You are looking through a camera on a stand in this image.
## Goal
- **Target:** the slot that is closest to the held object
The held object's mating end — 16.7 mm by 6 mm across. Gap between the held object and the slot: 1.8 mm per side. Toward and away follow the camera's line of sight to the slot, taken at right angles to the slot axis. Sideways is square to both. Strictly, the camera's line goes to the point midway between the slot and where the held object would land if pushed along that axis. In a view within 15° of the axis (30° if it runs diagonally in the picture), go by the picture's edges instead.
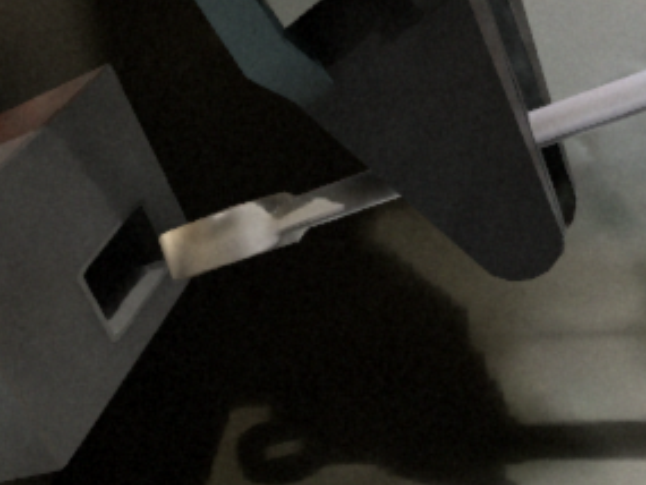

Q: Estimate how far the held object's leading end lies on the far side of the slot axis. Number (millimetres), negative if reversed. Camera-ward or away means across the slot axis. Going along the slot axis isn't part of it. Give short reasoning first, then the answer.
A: Leading end at [175, 257], slot at [128, 267]
Gap along the axis ≈ 8.7 mm
Pushed straight in, it lands at [120, 274]
Its miss has a component of 10.0 px closer to the camera
Scale that way ≈ 4.04 px/mm
Offset = 10.0 / 4.04 = 2.5 mm
Answer: -2.5

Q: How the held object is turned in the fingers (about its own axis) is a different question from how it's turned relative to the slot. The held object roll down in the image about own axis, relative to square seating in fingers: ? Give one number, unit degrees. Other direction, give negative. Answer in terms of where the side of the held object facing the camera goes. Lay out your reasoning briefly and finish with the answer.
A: Across its leading end, its midline runs from [168, 234] to [182, 280]
Square in the fingers, that would run from [165, 235] to [184, 278]
So it's rolled about 16° up in the image
Answer: -16

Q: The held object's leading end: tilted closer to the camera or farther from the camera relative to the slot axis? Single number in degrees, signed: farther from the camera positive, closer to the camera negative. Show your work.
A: If it were straight, the held object would be seen about 60° from end-on
It's seen about 60° from end-on
Its back end leans 60 - 60 = 0°
Answer: 0

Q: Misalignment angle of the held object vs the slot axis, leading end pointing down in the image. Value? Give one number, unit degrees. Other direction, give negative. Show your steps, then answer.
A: Leading end at [175, 257]
30 mm back along its center line: [397, 178]
If it were straight, that would be at [400, 184]
The difference has a component of 6.7 px up in the image
At about 9.3 px/mm, that's 6.7 / 9.3 = 0.7 mm
Its back end leans asin(0.7 / 30) = 1° that way, so its leading end points down in the image
Answer: +1

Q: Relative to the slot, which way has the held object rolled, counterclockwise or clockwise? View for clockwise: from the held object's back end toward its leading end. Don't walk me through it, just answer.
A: Clockwise

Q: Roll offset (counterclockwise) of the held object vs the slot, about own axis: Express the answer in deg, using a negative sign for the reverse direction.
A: -21

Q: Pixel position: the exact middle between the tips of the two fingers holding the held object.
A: [554, 261]

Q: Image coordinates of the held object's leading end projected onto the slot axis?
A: [183, 250]

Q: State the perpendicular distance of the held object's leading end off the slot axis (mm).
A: 2.5 mm
